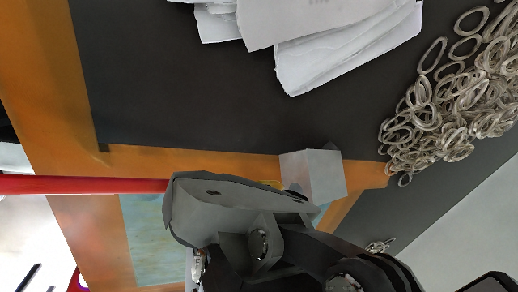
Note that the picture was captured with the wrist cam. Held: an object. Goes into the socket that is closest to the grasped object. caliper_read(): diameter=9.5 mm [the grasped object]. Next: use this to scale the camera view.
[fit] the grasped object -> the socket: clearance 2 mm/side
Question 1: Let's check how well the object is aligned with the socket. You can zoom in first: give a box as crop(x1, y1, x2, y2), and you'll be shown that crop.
crop(240, 130, 340, 230)
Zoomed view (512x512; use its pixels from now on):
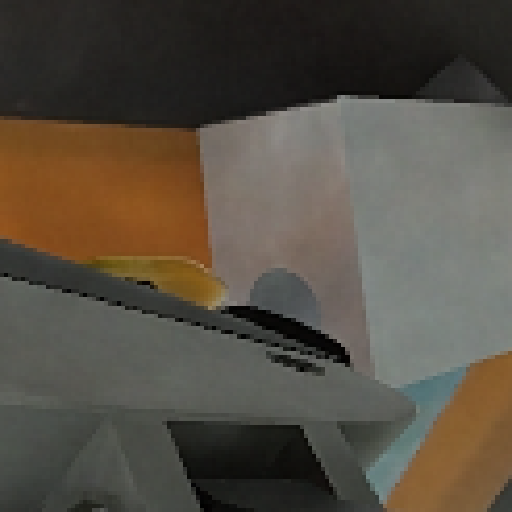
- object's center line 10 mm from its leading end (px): (182, 289)
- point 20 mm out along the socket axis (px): (194, 331)
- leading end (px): (228, 290)
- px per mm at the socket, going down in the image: 6.8
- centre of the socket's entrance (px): (282, 313)
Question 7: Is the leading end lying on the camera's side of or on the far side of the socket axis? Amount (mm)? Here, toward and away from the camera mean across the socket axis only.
far side, 2.7 mm
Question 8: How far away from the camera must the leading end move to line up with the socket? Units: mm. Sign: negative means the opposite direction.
-2.7
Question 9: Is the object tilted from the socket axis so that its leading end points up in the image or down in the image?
down
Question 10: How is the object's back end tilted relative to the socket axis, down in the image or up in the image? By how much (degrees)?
up, 6.2 degrees
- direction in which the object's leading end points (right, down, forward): [0.74, 0.15, 0.65]
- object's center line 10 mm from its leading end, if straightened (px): (182, 297)
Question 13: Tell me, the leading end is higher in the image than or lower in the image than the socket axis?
higher
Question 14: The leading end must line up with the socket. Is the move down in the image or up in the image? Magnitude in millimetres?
down, 4.8 mm
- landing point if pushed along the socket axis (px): (262, 284)
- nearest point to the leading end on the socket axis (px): (248, 320)
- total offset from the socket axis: 5.5 mm
